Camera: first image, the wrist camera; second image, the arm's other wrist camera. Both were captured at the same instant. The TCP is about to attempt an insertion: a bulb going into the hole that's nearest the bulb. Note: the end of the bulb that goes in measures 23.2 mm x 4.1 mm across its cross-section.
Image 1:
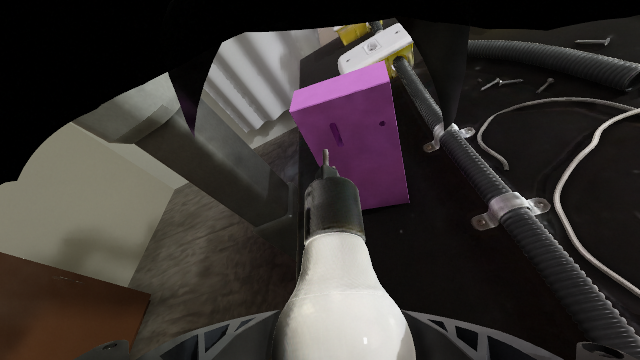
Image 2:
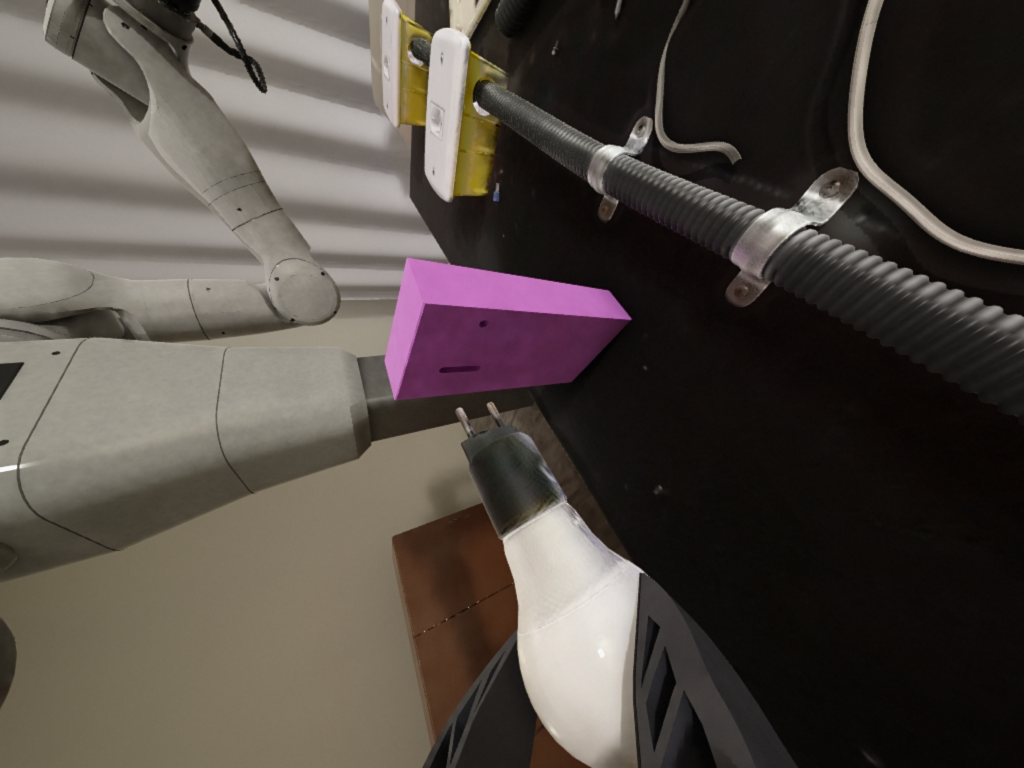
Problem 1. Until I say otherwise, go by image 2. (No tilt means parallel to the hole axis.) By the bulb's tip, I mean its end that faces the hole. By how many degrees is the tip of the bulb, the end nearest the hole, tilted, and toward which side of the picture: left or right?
5° to the left
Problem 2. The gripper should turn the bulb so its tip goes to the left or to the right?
So the tip goes to the right.
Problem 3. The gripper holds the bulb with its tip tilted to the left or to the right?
The tip is tilted to the left.
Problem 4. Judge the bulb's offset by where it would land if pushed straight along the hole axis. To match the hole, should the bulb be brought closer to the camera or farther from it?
Closer
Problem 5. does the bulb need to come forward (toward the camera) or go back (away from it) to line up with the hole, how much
forward, 7.2 mm
